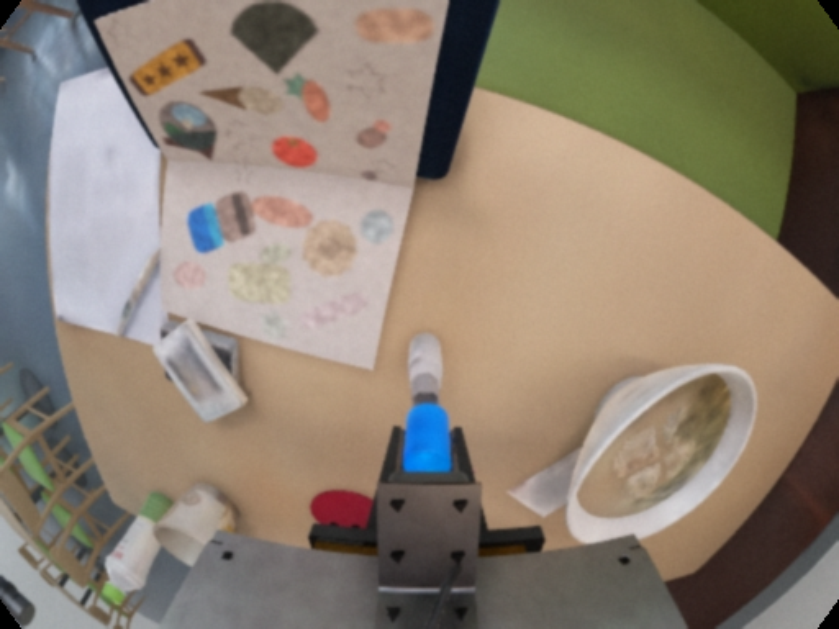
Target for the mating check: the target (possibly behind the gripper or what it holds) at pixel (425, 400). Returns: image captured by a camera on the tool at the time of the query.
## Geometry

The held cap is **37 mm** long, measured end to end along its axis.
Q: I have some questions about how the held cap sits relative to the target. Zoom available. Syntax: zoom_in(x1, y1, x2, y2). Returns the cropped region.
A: zoom_in(360, 320, 530, 490)
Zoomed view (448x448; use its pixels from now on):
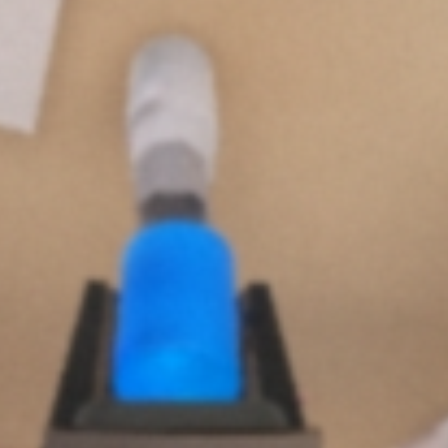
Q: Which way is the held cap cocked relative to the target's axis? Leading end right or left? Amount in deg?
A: 1° right
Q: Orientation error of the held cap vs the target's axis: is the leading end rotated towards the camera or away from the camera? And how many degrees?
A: 3° towards
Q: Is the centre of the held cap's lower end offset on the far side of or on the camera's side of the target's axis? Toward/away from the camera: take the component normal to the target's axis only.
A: Camera's side
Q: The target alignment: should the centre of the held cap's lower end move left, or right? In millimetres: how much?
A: 1 mm left
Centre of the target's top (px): (173, 213)
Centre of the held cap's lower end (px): (177, 263)
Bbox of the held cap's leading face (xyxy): [122, 220, 233, 303]
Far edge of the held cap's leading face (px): (178, 303)
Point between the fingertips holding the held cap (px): (176, 334)
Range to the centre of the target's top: 22.5 cm
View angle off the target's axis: 34°
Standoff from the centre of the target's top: 24 mm
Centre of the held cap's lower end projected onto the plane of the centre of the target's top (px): (176, 201)
